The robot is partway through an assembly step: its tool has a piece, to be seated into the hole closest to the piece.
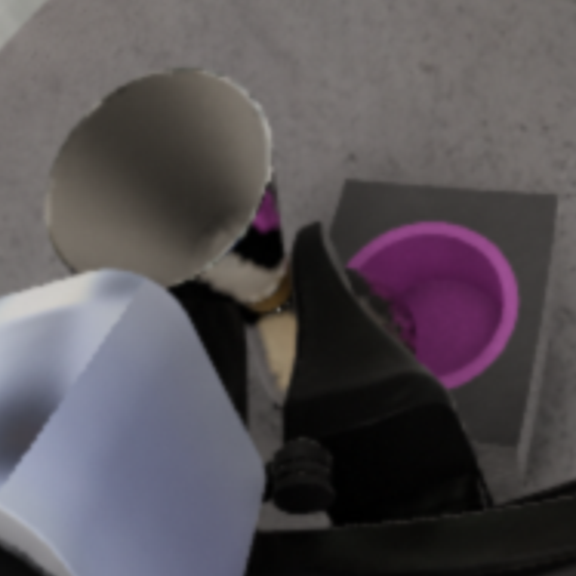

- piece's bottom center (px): (334, 345)
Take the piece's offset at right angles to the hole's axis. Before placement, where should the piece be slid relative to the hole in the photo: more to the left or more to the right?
It should be slid more to the right.
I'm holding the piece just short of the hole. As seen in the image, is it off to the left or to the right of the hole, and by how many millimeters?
To the left, 28.8 mm
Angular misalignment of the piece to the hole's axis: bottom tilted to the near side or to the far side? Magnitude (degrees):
6° to the far side
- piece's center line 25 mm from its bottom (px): (309, 322)
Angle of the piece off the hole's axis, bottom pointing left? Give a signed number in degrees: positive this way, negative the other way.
-4
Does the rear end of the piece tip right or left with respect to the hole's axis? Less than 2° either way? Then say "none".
left
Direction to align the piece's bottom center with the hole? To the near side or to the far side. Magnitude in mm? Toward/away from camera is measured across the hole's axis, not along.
11.3 mm to the far side
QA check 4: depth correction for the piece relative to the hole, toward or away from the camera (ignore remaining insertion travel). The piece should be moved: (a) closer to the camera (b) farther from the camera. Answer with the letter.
b
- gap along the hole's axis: 25.2 mm
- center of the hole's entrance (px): (422, 304)
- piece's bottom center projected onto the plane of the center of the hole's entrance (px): (353, 373)
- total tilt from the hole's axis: 7°
